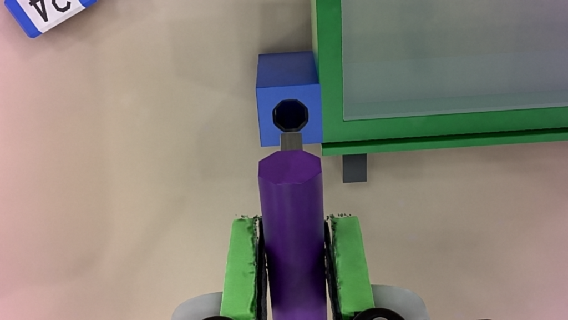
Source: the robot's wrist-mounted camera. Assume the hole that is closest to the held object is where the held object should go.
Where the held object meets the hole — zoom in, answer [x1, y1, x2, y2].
[220, 60, 370, 210]
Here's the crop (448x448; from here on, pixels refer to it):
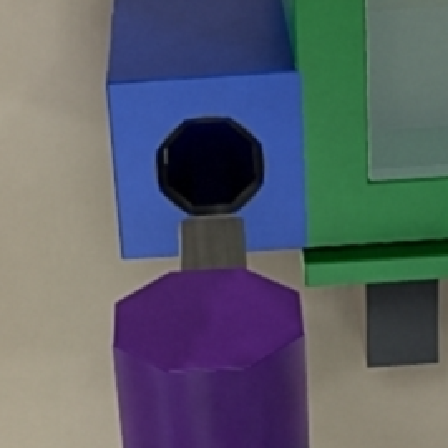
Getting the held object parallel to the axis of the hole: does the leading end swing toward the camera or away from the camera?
Away
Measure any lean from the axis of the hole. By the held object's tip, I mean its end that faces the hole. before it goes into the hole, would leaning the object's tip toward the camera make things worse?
yes
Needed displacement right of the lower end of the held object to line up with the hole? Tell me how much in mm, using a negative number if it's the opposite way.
0.3
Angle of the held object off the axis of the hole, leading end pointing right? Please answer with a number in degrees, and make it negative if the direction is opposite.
0
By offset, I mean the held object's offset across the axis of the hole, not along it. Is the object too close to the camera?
Yes.
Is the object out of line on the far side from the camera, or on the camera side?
On the camera side, 5.3 mm.
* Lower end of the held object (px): (212, 235)
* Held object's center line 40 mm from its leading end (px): (220, 419)
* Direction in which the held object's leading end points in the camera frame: [-0.01, -0.52, 0.86]
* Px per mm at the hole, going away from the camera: 6.4
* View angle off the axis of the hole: 23°
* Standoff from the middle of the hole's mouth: 34.9 mm
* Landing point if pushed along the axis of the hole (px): (206, 133)
